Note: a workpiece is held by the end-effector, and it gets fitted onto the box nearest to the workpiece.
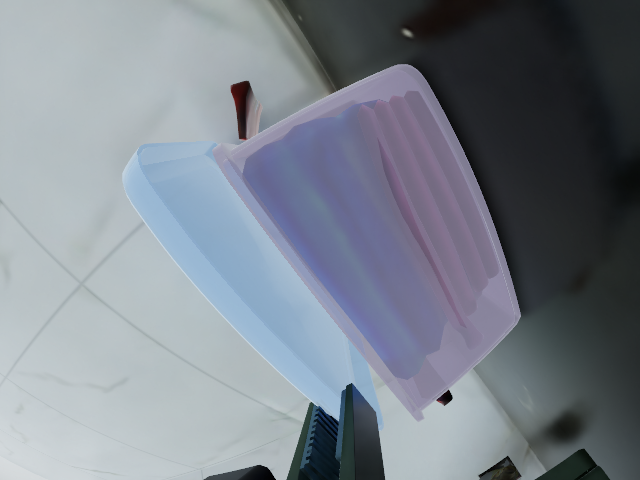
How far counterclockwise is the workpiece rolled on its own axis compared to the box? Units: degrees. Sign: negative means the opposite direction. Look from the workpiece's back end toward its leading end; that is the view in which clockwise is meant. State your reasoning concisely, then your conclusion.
Across its leading end, its midline runs from (185, 140) to (369, 368)
Matched to the box, that would run from (184, 140) to (369, 365)
So it's rolled about 2° counterclockwise
Answer: 2
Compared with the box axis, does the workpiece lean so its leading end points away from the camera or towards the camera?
Towards
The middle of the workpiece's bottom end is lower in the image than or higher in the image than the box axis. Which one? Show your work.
Leading end at (287, 271), box at (325, 280)
Gap along the axis ≈ 15.9 mm
Pushed straight on, it lands at (309, 257)
Its miss has a component of 28.7 px up in the image
Scale that way ≈ 1.68 px/mm
Offset = 28.7 / 1.68 = 17.1 mm
Answer: Higher
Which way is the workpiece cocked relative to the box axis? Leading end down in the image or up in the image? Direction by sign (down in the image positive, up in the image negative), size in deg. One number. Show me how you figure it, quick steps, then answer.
Leading end at (287, 271)
10 mm back along its center line: (274, 280)
If it were straight, that would be at (274, 280)
The difference has a component of 0.1 px up in the image
At about 1.65 px/mm, that's 0.1 / 1.65 = 0.1 mm
Its back end leans asin(0.1 / 10) = 1° that way, so its leading end points down in the image
Answer: 1
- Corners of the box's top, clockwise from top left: (201, 145), (243, 149), (371, 328), (424, 429)
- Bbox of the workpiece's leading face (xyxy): [119, 140, 388, 441]
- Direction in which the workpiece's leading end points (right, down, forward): [0.82, -0.56, -0.15]
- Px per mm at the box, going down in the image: 1.7
